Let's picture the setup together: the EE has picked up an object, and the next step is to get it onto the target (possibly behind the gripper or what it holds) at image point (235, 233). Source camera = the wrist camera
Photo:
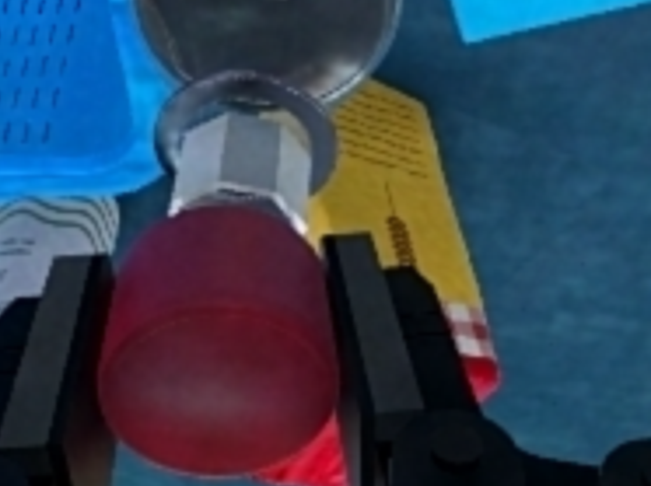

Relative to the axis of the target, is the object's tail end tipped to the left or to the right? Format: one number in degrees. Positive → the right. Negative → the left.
3.8
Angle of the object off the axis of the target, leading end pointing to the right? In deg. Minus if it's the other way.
-3.8
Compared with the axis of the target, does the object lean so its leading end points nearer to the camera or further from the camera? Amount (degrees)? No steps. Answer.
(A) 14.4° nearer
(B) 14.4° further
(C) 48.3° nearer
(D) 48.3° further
B
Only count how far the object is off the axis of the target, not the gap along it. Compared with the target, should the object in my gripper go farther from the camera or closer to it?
It should go farther from the camera.
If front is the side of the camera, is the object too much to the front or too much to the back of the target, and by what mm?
Too much to the front, 11.8 mm.
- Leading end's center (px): (222,294)
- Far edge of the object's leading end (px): (213,374)
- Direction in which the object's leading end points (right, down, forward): [-0.07, -0.51, 0.86]
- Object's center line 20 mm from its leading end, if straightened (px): (205,419)
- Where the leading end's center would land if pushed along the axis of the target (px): (236,182)
